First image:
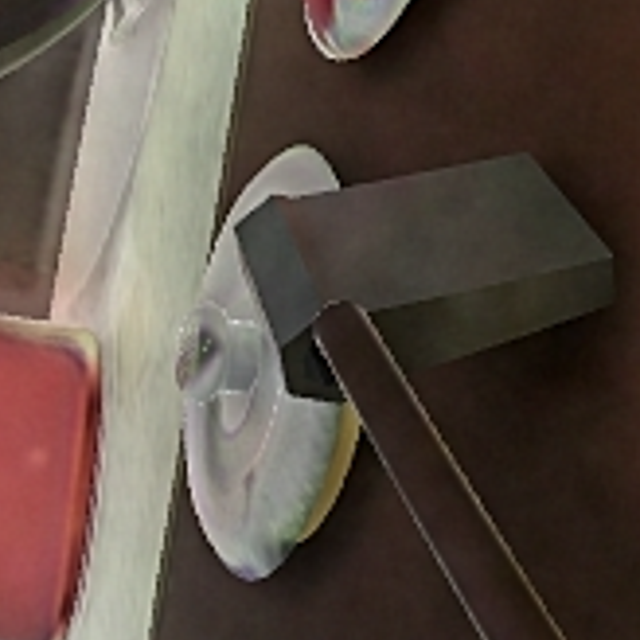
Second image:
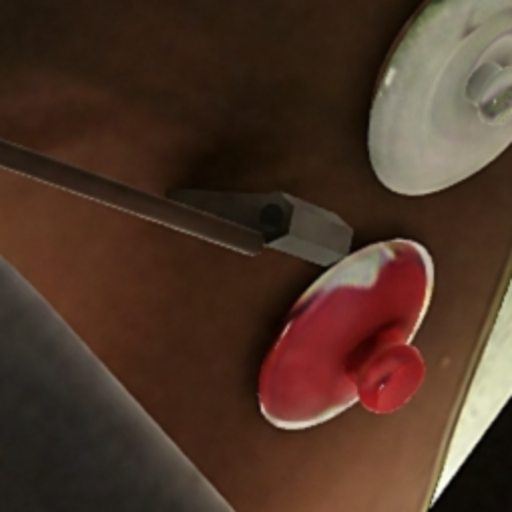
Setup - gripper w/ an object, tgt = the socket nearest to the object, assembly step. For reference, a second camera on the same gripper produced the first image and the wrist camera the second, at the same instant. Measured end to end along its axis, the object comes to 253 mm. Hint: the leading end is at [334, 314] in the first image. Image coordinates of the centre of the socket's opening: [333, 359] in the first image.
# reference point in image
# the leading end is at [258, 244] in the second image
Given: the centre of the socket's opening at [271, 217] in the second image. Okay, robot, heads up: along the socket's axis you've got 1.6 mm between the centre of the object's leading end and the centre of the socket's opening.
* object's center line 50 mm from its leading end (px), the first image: [501, 609]
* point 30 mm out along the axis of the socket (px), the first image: [404, 521]
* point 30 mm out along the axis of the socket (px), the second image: [203, 191]
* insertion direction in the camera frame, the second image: [0.64, 0.28, 0.71]
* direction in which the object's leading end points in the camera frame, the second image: [0.68, 0.30, 0.67]
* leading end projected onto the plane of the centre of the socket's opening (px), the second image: [262, 246]
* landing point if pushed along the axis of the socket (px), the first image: [331, 307]

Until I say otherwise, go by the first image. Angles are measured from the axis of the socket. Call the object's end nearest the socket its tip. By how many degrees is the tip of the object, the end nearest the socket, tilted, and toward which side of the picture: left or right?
3° to the left

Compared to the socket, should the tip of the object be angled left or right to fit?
Right.

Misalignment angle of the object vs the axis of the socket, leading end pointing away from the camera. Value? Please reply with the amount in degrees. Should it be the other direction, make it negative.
-1

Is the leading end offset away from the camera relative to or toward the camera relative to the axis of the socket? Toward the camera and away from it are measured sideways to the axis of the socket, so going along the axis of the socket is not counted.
toward
